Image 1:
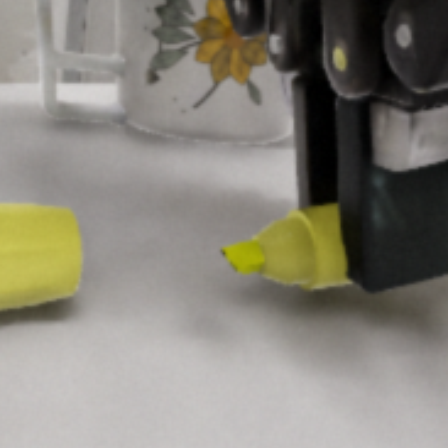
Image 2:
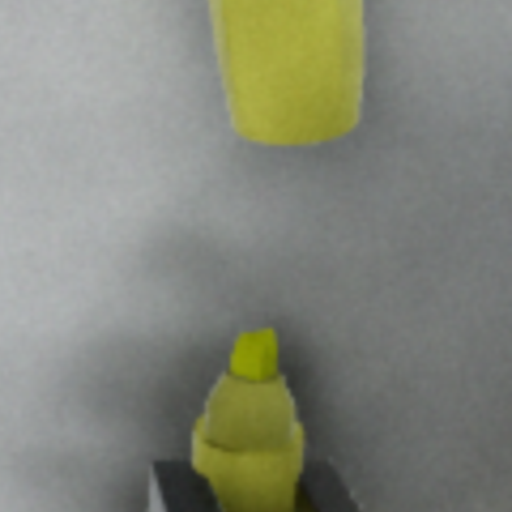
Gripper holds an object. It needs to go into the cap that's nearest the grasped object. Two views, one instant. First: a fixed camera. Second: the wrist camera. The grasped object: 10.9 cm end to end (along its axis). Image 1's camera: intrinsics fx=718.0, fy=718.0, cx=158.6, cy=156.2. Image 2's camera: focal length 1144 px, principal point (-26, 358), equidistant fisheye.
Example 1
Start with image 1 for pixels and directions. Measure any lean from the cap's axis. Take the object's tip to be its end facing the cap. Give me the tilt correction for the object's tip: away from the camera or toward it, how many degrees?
Toward the camera, 11.0°
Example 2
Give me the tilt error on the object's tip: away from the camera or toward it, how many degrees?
Away from the camera, 11.0°
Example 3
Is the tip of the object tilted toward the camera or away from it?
away
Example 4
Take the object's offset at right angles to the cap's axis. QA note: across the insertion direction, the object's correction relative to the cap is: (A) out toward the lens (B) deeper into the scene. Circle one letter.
B
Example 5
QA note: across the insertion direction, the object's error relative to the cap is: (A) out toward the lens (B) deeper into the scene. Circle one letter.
A
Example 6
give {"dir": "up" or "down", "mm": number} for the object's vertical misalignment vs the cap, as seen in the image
{"dir": "down", "mm": 3}
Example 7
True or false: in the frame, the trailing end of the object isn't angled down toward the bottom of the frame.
True
